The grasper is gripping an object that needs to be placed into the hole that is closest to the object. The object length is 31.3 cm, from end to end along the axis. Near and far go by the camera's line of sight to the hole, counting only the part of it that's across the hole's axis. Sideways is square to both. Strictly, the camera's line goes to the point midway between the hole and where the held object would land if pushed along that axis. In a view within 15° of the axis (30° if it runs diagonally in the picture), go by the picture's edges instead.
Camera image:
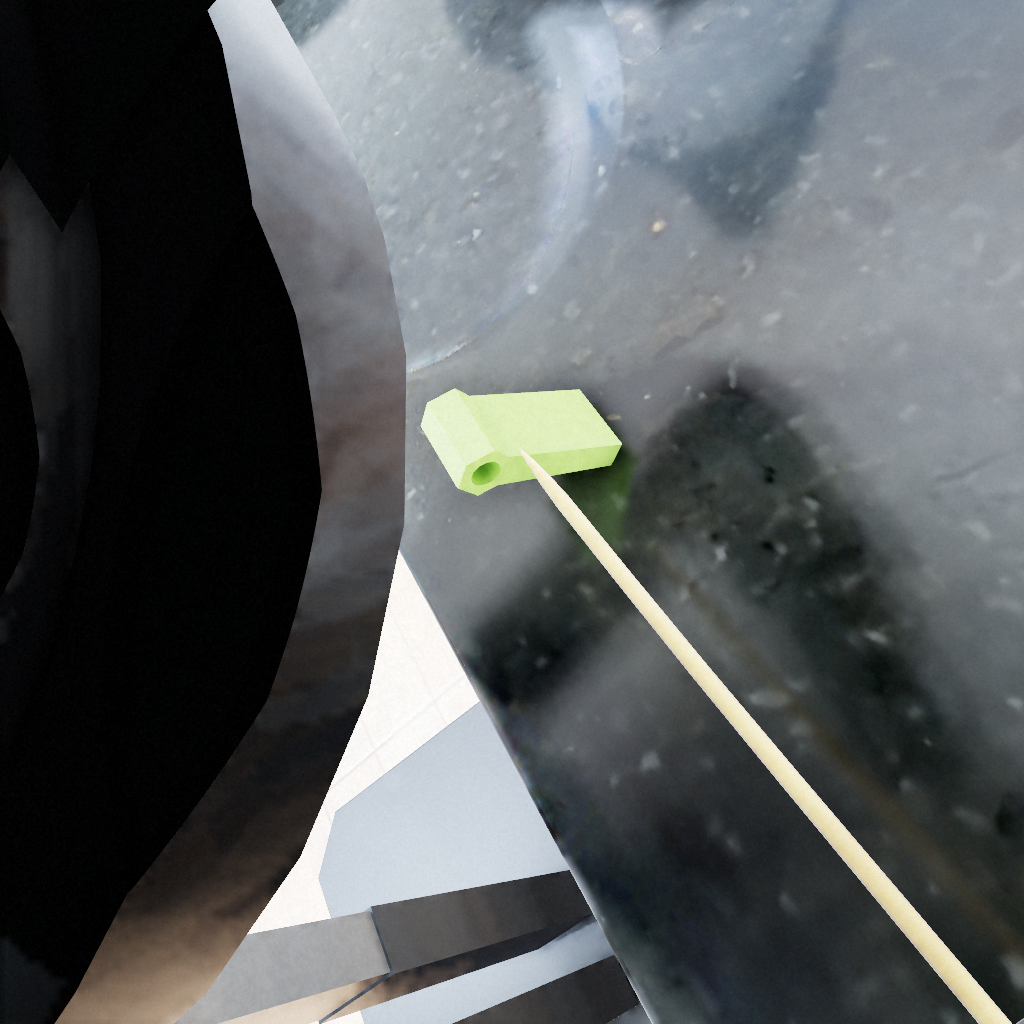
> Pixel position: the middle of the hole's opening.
(486, 473)
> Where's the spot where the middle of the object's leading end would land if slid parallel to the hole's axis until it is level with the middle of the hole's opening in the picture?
(510, 435)
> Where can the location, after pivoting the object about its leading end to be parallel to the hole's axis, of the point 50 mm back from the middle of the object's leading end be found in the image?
(614, 588)
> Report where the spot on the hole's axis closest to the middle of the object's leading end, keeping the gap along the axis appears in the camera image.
(495, 489)
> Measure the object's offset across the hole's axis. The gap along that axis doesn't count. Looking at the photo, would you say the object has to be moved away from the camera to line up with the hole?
Yes
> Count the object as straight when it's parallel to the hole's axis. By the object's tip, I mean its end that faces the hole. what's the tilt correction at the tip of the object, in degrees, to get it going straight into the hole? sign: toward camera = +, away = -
+3.7°
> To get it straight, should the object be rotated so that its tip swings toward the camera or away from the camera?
Toward the camera
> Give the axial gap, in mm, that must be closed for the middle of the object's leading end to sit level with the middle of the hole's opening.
6 mm
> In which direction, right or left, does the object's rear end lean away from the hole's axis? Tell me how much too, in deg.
Right, 4.5°
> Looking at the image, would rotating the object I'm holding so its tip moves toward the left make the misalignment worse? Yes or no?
Yes
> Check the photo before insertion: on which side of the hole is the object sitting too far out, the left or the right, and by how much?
The right, 12 mm
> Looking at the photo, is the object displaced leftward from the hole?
No
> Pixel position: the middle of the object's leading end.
(521, 450)
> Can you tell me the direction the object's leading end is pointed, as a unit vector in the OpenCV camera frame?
[-0.49, -0.64, 0.58]
